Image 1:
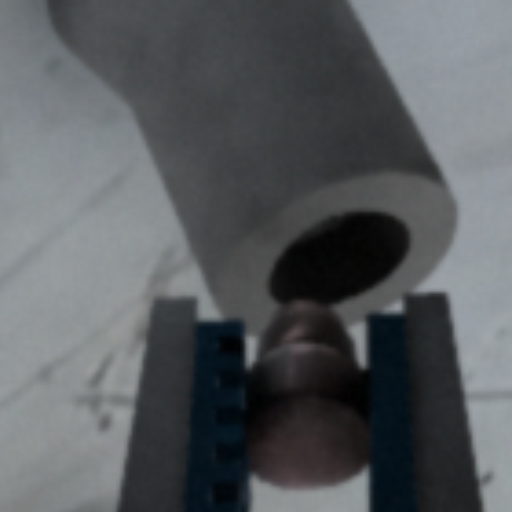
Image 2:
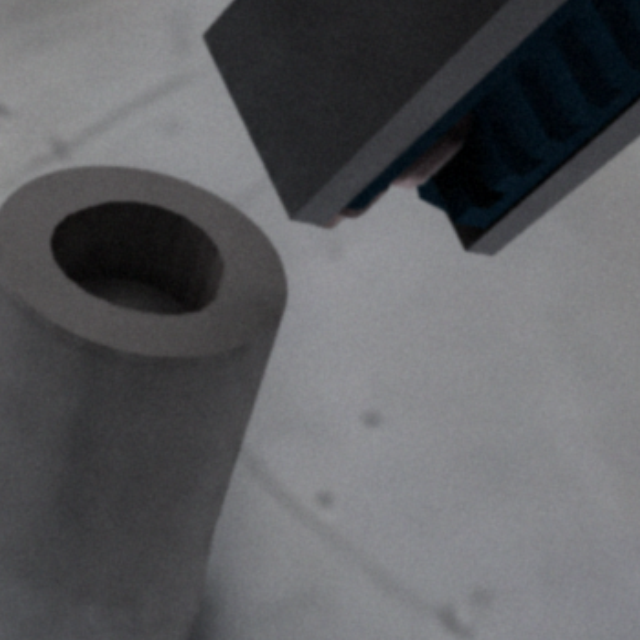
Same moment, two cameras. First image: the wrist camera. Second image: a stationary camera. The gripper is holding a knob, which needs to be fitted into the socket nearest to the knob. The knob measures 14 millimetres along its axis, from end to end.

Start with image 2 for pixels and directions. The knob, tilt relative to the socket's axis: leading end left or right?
Left
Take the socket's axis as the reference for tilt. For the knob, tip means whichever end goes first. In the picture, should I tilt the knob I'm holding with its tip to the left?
No
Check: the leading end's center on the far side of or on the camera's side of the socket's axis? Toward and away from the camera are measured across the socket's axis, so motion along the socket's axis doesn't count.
Camera's side
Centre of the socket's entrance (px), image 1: (339, 260)
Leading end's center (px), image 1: (305, 330)
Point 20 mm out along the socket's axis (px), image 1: (422, 433)
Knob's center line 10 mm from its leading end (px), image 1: (304, 411)
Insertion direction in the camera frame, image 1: [-0.37, -0.75, 0.54]
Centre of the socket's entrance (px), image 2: (141, 257)
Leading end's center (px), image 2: (304, 192)
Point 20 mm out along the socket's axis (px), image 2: (193, 46)
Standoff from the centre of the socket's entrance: 11.1 mm
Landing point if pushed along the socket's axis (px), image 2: (270, 302)
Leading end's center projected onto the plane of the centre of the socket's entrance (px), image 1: (260, 233)
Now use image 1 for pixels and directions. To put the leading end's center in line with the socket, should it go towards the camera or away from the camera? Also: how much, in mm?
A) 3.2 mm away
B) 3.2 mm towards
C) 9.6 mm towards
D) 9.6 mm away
D
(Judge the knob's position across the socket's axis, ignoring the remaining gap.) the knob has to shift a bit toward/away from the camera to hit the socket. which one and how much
away, 9.6 mm
